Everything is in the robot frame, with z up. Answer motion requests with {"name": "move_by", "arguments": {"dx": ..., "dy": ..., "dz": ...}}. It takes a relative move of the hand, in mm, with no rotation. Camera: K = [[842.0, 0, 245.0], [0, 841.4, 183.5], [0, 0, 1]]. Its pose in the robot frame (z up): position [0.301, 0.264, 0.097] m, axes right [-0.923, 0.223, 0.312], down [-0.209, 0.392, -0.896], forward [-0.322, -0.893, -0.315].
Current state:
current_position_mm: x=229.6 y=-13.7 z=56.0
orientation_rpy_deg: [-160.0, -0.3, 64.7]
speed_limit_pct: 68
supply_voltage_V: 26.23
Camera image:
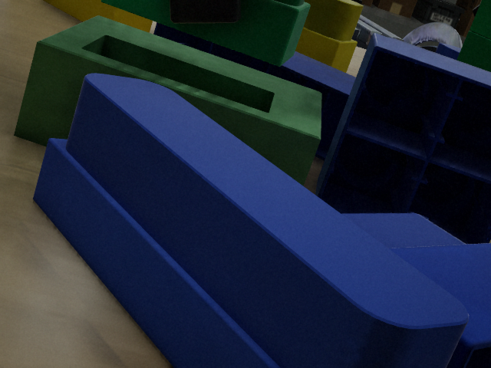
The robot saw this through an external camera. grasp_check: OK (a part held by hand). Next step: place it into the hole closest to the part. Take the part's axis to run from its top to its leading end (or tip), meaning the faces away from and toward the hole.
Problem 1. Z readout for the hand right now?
56.0 mm

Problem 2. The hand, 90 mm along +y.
{"name": "move_by", "arguments": {"dx": 0.0, "dy": 90.0, "dz": 0.0}}

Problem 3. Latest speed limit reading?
68%
